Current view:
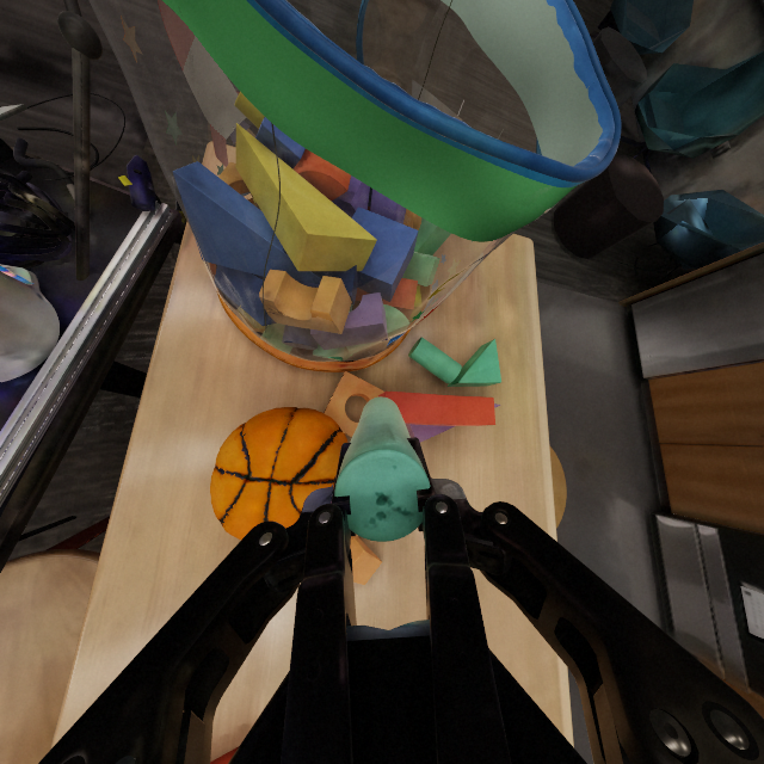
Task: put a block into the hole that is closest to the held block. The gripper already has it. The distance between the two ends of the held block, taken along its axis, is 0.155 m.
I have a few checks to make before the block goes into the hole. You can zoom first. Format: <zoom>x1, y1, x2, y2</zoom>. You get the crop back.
<zoom>300, 300, 490, 490</zoom>
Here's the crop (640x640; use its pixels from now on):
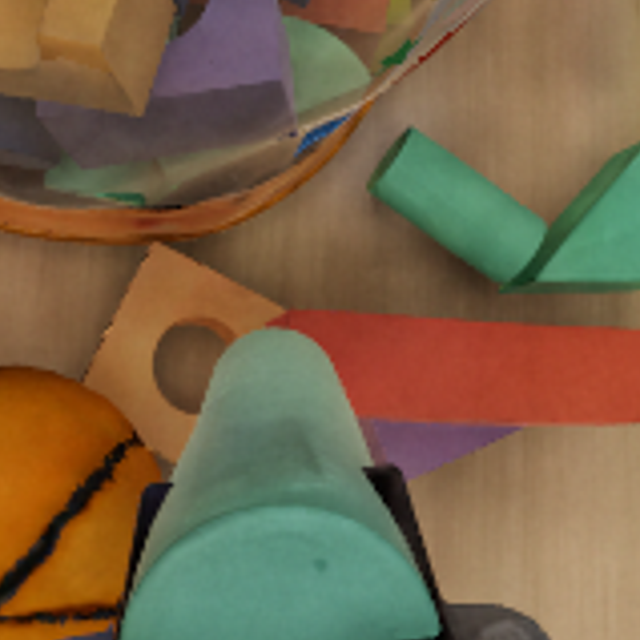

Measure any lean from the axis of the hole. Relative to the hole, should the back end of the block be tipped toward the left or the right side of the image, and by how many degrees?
Toward the right side, 15 degrees

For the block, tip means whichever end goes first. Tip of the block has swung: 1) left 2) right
2

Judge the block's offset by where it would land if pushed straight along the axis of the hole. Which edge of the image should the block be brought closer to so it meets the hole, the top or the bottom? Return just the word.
top

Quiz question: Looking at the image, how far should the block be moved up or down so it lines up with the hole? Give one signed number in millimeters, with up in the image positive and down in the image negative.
+16.4 mm

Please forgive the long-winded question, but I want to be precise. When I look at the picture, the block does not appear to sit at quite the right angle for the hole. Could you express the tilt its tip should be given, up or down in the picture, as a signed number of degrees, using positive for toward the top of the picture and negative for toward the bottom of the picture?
-15°

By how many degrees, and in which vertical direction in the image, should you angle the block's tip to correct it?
15° down
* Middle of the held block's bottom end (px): (274, 390)
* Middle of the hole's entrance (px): (200, 364)
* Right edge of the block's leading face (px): (338, 394)
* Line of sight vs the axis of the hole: 12°
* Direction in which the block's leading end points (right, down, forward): [0.00, -0.07, 1.00]
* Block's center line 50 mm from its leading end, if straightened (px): (331, 375)
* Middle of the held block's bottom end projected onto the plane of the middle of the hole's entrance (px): (210, 406)
